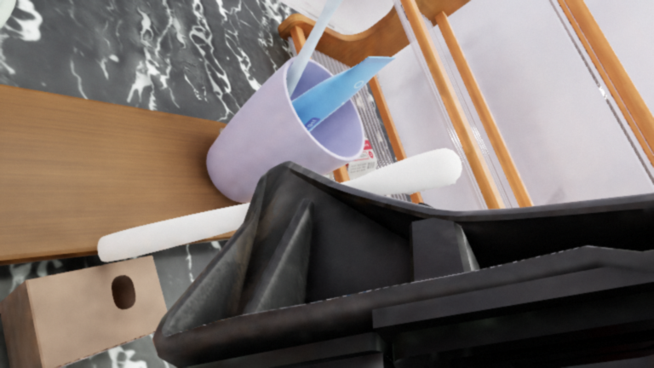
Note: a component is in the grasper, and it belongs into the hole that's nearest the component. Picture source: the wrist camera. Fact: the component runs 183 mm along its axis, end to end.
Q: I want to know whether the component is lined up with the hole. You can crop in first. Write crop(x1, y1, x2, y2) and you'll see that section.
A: crop(10, 170, 190, 350)
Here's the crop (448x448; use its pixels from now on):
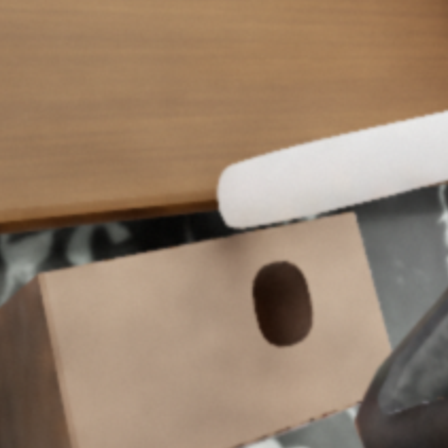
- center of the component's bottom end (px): [224, 199]
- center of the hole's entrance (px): [283, 303]
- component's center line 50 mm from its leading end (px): [389, 159]
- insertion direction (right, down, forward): [-0.73, 0.40, 0.56]
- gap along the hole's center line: 1.6 mm
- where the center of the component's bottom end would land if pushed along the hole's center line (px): [220, 202]
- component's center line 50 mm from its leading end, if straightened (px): [337, 113]

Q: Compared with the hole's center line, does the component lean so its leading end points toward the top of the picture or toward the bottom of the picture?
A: up

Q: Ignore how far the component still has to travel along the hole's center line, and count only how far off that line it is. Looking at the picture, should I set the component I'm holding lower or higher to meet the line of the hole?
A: lower

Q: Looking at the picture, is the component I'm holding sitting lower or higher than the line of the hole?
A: higher

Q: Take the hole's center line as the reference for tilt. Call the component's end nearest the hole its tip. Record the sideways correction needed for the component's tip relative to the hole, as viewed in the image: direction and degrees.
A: Right, 14°

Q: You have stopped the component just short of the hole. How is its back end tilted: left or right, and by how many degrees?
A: Right, 14°

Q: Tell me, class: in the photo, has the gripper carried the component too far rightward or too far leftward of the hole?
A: It has carried it too far leftward.

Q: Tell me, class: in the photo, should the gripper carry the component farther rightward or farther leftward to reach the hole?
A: It should carry it farther rightward.
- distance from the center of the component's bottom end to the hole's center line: 24.7 mm
